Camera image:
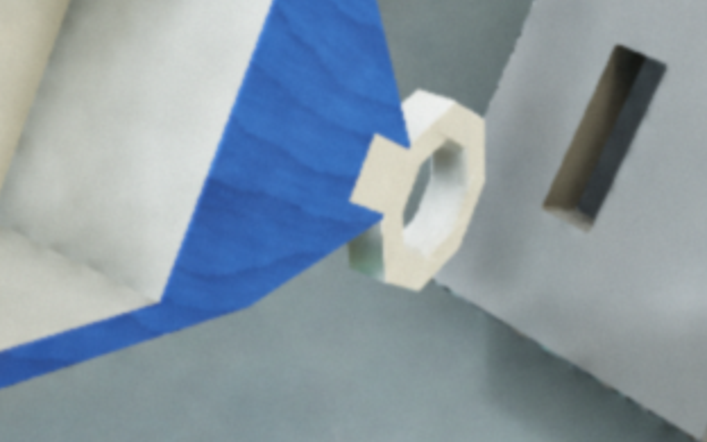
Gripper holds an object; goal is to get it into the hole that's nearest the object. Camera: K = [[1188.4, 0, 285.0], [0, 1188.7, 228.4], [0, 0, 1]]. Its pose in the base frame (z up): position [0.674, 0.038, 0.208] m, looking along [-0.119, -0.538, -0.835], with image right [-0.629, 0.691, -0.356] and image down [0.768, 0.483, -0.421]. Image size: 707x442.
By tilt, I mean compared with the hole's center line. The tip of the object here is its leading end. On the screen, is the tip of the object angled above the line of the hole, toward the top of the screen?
No
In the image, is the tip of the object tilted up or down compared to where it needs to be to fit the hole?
down
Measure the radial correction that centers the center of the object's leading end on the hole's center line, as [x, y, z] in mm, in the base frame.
[-13.1, 4.7, 7.2]
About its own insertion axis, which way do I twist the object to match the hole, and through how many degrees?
Clockwise, through 8 degrees.
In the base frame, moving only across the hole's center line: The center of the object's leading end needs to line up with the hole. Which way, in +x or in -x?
-x
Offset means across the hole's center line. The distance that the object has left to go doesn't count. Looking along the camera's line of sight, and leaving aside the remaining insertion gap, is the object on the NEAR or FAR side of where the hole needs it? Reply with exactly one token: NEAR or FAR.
FAR
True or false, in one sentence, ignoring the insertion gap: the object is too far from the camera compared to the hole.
True, it is too far from the camera.
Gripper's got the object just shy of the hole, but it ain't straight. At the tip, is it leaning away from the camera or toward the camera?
Away
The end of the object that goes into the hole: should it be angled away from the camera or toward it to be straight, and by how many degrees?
Toward the camera, 6°
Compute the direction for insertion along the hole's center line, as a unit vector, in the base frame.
[-0.48, 0.00, -0.88]
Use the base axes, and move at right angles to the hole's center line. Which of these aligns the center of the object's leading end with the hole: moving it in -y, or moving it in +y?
+y
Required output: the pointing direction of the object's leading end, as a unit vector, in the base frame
[-0.30, -0.03, -0.95]
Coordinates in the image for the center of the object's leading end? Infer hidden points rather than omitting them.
(454, 208)
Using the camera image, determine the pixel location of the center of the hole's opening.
(602, 139)
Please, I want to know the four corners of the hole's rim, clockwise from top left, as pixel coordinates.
(616, 43), (668, 64), (588, 234), (540, 208)
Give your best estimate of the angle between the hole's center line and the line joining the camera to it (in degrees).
23
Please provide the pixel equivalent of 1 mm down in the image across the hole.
6.6
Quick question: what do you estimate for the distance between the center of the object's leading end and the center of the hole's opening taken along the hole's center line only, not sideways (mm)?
25.3
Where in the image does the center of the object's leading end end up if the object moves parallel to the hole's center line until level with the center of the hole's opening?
(534, 210)
